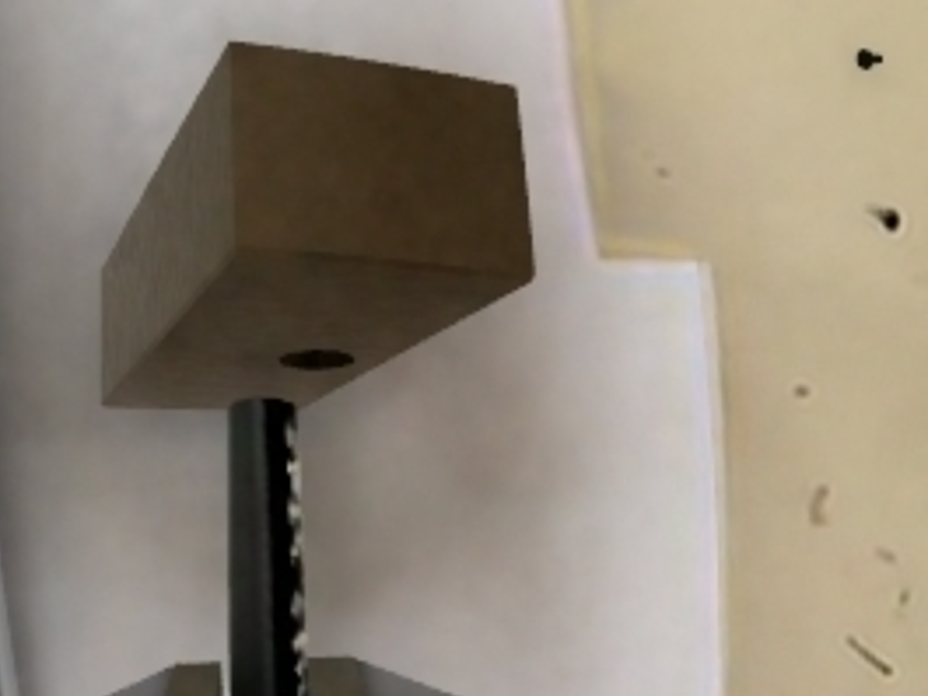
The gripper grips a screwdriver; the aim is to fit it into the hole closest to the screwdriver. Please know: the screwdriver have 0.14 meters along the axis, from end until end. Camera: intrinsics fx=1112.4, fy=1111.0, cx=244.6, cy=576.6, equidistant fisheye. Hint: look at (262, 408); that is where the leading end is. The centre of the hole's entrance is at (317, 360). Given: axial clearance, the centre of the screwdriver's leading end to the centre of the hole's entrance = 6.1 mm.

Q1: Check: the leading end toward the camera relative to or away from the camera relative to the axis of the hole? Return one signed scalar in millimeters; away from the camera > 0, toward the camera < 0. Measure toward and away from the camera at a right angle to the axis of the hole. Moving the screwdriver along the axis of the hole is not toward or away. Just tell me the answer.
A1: +1.4
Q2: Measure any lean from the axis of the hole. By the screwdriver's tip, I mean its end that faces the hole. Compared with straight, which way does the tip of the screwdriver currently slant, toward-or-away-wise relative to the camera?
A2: Away from the camera
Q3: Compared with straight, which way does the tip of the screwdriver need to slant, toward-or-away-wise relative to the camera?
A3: Toward the camera
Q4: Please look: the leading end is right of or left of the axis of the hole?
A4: left
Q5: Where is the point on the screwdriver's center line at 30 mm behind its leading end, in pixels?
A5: (269, 634)
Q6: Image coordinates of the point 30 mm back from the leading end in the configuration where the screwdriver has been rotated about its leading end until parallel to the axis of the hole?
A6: (268, 634)
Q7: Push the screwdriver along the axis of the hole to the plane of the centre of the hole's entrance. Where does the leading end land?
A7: (261, 364)
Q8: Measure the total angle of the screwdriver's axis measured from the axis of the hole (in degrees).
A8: 5 degrees
